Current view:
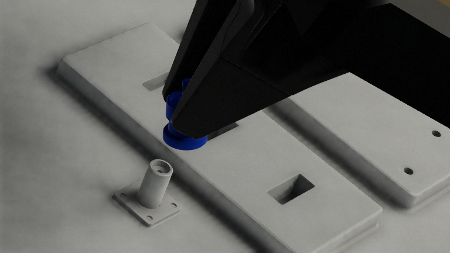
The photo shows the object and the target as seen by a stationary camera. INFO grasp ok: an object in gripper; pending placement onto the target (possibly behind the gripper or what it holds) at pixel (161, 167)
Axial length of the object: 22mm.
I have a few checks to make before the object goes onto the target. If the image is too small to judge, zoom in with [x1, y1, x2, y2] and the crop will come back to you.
[110, 50, 270, 210]
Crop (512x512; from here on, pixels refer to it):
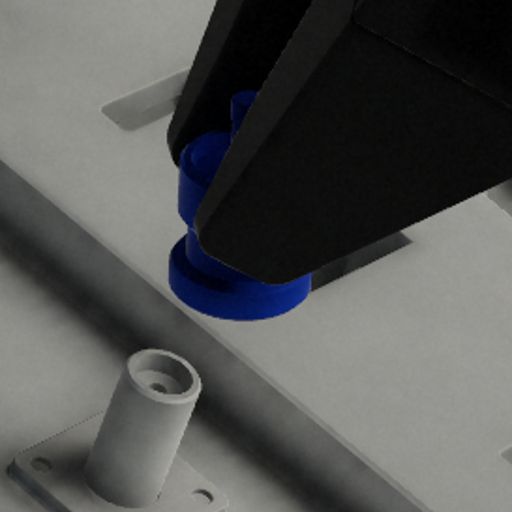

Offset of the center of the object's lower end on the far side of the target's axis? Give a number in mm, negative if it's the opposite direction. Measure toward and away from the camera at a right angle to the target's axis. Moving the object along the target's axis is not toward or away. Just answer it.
0
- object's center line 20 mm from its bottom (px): [248, 115]
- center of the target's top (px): [163, 374]

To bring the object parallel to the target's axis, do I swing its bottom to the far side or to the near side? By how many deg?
far side, 3°
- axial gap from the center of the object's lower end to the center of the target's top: 14 mm
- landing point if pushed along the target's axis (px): [197, 388]

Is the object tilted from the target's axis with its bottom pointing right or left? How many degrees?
right, 16°

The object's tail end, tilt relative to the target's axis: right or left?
left
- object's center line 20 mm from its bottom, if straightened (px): [299, 135]
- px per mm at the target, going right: 9.7
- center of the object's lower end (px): [239, 285]
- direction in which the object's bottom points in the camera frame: [-0.06, 0.85, 0.52]
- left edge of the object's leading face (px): [169, 274]
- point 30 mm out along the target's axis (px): [250, 153]
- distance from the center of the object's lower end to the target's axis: 4 mm
